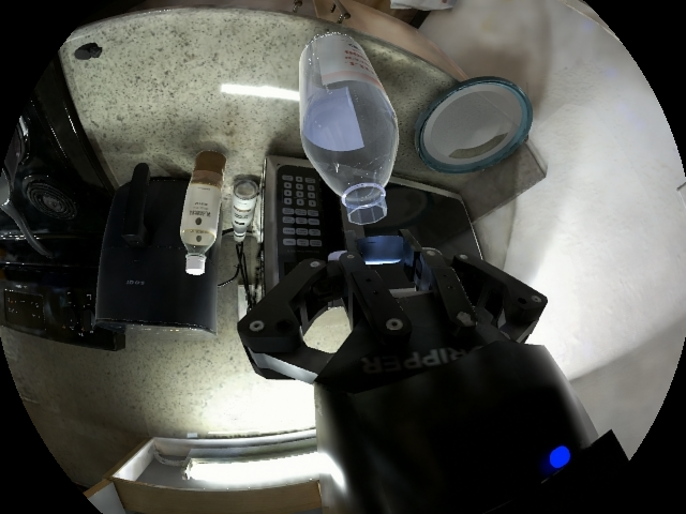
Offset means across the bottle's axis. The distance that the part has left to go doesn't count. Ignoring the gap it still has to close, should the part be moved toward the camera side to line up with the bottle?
Yes
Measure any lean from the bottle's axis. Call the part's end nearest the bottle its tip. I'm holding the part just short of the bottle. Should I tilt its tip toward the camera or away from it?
Away from the camera.
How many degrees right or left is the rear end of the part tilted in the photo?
7.1° left.
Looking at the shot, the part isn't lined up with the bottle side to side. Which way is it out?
Right
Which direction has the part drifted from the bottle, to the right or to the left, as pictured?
It has drifted to the right.
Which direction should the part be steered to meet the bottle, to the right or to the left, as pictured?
It should be steered to the left.
